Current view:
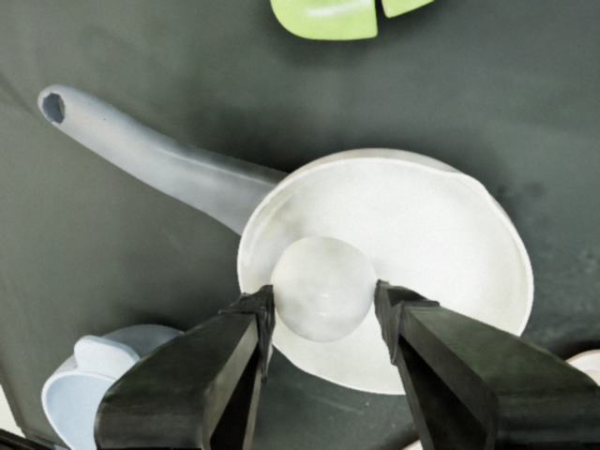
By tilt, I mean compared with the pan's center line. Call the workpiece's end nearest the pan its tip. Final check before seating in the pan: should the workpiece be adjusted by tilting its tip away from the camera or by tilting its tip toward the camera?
It should be adjusted by tilting its tip 5° away from the camera.
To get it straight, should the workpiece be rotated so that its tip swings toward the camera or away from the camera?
Away from the camera
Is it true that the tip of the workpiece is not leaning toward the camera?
No
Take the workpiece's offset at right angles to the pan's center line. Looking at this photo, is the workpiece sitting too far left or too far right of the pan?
It's sitting too far left.
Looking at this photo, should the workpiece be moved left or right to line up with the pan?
It should be moved right.
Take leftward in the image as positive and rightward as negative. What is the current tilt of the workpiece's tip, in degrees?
2°
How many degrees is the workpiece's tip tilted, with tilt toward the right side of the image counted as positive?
-2°
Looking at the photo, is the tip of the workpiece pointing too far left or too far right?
It's pointing too far left.
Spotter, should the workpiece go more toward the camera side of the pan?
No
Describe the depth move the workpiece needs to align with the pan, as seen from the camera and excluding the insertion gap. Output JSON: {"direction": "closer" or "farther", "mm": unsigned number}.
{"direction": "farther", "mm": 9.8}
